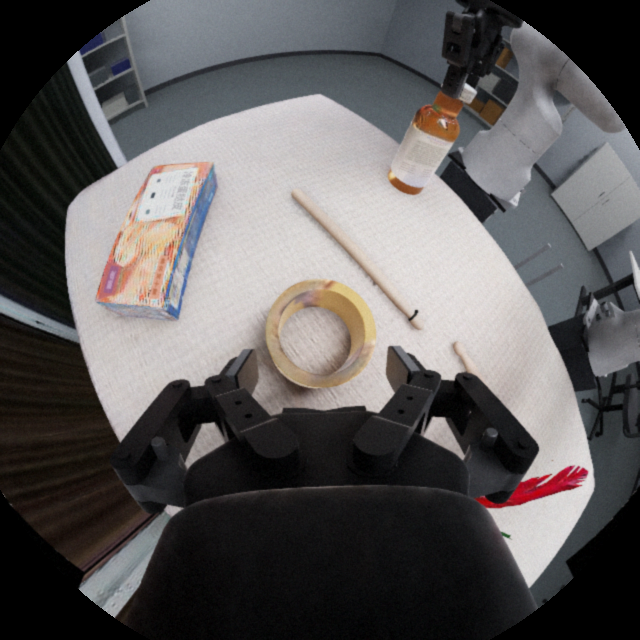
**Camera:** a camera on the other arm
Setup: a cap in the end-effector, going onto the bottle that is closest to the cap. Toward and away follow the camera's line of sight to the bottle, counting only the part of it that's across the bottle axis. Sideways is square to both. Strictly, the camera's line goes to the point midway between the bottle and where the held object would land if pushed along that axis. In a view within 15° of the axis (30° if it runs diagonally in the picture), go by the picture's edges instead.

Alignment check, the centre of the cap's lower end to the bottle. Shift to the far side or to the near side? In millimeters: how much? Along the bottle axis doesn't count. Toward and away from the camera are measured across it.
Unclear from this view: probably between 20.0 mm to the near side and 7.0 mm to the far side. I'd look again from closer, or from another side.

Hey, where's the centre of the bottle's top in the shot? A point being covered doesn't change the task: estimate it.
[451, 98]

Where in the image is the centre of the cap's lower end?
[455, 94]

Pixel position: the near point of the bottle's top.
[450, 100]

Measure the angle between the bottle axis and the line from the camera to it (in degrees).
77

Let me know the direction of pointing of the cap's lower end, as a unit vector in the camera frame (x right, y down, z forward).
[-0.17, 0.26, 0.95]
